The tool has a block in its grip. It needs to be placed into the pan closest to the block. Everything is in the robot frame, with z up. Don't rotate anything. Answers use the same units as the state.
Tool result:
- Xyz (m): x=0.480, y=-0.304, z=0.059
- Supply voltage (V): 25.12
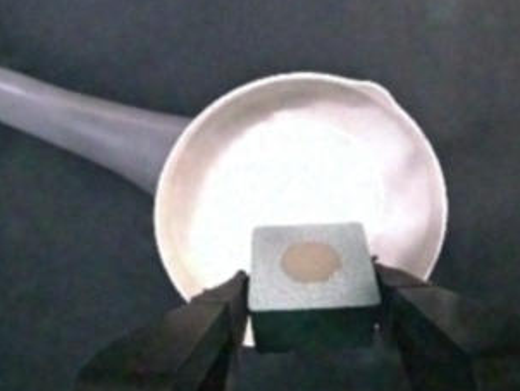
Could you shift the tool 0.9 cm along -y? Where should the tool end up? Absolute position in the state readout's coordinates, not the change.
x=0.480, y=-0.313, z=0.059
